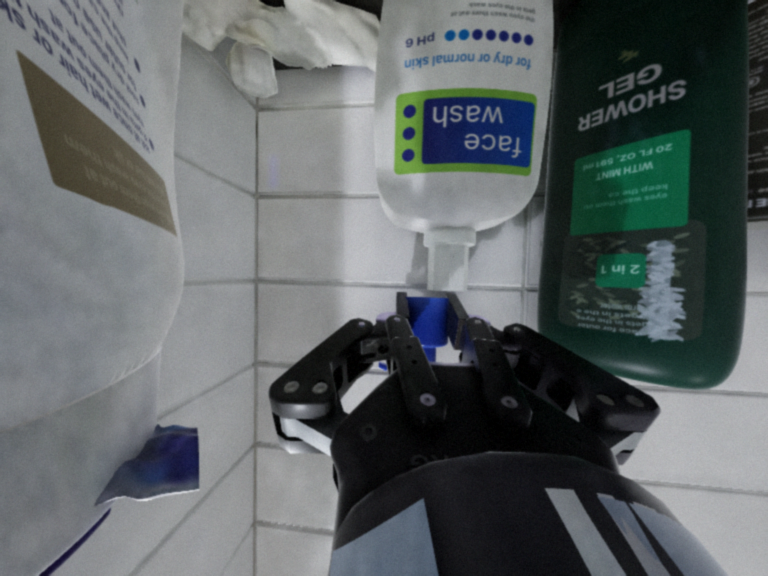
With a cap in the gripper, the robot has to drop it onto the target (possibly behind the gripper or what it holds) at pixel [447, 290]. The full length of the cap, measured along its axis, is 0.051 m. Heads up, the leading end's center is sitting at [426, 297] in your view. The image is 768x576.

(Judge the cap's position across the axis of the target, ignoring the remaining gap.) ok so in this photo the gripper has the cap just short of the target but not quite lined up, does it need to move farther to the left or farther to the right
farther to the right

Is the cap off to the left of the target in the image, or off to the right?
It's off to the left.

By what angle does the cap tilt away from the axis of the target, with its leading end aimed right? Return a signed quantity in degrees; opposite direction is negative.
-1

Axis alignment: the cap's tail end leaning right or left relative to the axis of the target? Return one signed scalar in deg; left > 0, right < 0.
-1

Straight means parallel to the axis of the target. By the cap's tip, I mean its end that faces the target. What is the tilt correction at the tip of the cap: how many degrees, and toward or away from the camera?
4° toward the camera

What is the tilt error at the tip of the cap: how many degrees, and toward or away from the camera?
4° away from the camera
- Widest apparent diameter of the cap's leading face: 45 px
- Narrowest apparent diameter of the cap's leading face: 1 px
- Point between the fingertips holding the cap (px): [424, 305]
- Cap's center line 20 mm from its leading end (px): [425, 326]
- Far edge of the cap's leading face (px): [427, 297]
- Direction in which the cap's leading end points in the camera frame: [0.03, -1.00, 0.04]
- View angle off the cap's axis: 90°
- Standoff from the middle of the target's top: 5.4 mm
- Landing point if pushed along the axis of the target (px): [426, 289]
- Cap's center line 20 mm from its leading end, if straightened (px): [425, 326]
